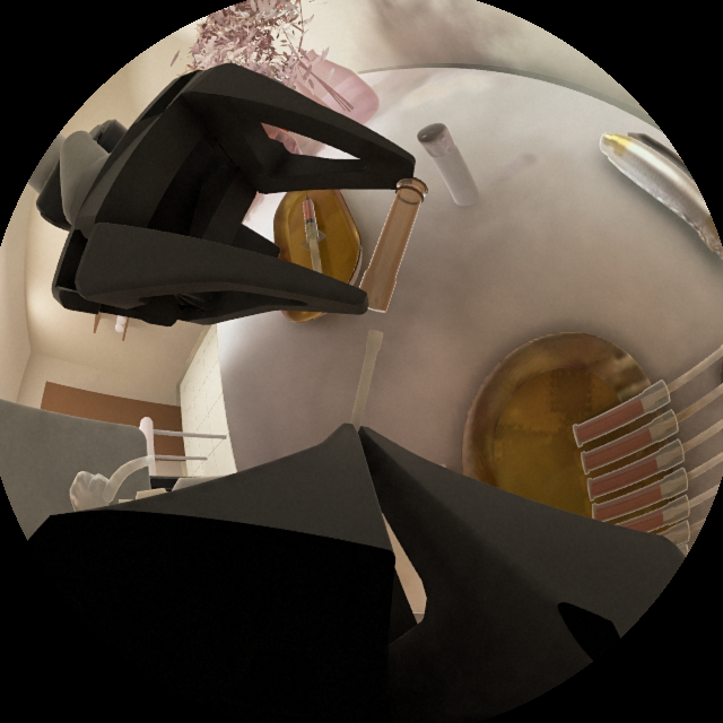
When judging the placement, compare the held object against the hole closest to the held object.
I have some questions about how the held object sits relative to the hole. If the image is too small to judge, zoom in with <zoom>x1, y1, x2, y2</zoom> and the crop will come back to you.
<zoom>300, 270, 450, 420</zoom>
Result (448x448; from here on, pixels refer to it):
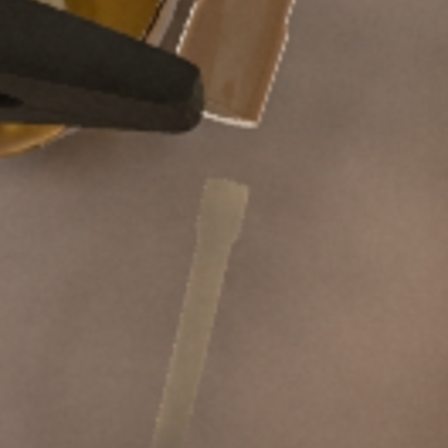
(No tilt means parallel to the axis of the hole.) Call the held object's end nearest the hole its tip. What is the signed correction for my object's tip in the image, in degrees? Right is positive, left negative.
4°
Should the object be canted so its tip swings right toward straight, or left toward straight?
Right
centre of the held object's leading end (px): (228, 180)
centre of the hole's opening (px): (210, 107)
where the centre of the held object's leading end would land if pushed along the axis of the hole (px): (245, 123)
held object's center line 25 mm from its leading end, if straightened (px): (153, 429)
